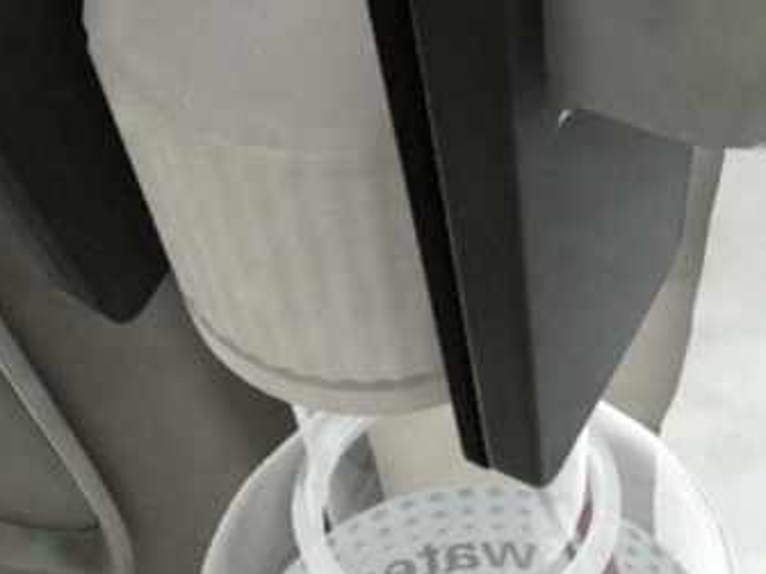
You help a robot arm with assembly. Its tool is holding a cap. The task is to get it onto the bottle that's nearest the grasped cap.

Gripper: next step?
Move the cap 0.003 m to the right and 0.006 m toward the viewer. Then push it straight on.
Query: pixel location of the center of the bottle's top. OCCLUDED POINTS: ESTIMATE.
[438, 353]
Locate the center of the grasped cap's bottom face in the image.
[379, 252]
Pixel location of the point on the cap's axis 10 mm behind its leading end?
[354, 111]
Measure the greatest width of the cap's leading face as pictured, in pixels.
394
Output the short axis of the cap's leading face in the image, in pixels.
307
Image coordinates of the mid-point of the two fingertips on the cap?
[370, 276]
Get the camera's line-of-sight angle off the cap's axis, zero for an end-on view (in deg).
48
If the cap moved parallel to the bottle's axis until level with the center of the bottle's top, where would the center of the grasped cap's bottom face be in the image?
[387, 295]
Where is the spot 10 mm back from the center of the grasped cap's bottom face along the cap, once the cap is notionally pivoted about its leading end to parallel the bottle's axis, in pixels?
[353, 111]
